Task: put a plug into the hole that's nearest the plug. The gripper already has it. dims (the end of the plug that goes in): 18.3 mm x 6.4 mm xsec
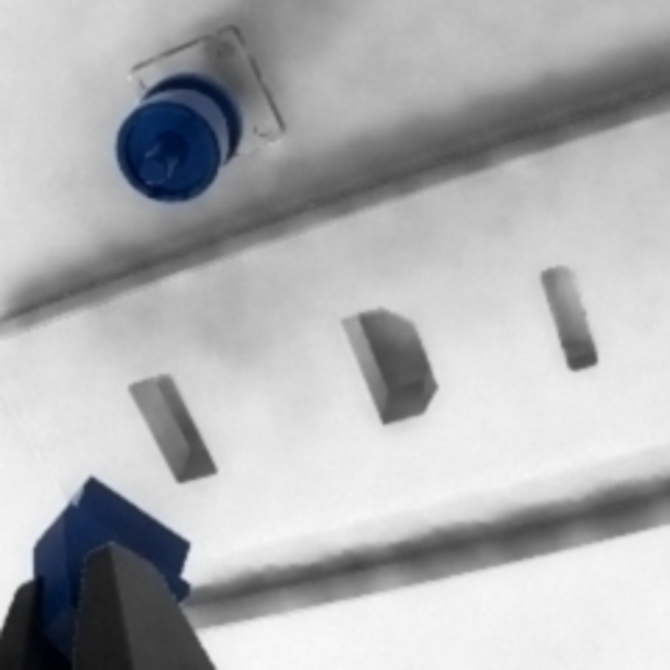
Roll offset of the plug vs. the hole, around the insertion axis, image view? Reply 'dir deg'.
ccw 30.3

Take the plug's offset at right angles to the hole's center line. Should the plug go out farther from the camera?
No
